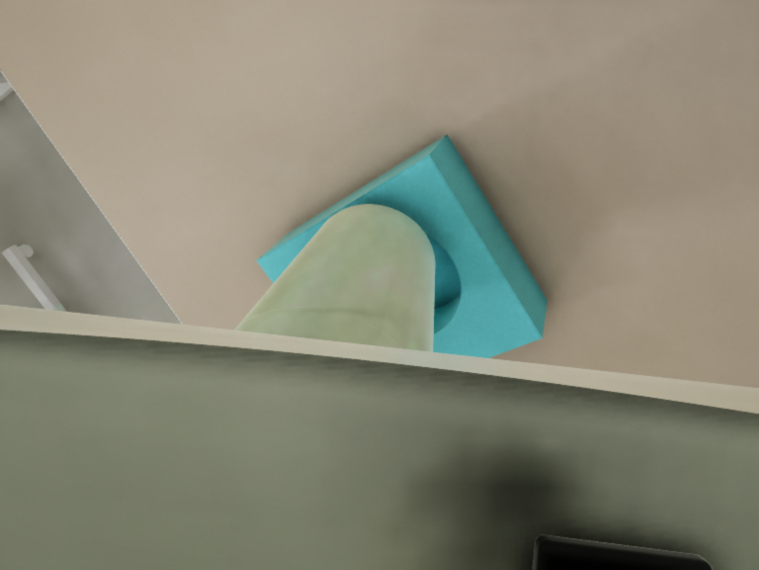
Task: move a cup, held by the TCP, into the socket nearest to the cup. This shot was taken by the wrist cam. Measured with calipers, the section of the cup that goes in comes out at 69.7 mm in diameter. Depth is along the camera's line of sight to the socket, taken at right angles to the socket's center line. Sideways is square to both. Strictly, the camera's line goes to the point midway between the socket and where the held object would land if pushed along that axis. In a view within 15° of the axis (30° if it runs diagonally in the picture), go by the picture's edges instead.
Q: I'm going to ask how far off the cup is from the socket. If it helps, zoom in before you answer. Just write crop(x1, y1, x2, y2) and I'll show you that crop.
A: crop(230, 70, 550, 390)
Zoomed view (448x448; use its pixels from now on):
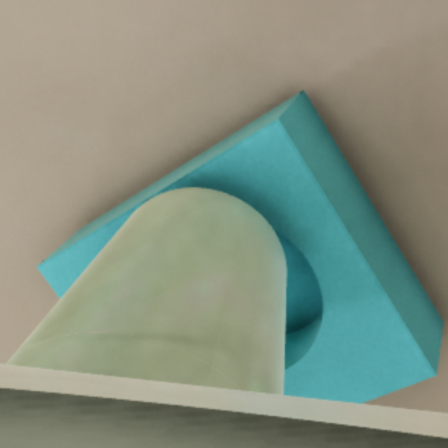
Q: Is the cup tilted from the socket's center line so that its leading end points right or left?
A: left
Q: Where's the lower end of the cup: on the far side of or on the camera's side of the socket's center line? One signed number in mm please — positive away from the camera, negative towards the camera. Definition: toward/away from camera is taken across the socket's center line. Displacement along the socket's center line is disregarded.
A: -11.9
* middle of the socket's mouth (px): [232, 300]
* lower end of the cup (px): [201, 266]
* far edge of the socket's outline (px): [190, 359]
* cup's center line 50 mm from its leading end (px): [174, 337]
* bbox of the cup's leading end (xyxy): [118, 186, 286, 338]
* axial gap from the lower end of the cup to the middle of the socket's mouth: 11.6 mm
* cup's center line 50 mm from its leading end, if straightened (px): [152, 330]
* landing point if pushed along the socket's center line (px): [210, 253]
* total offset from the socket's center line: 21.1 mm
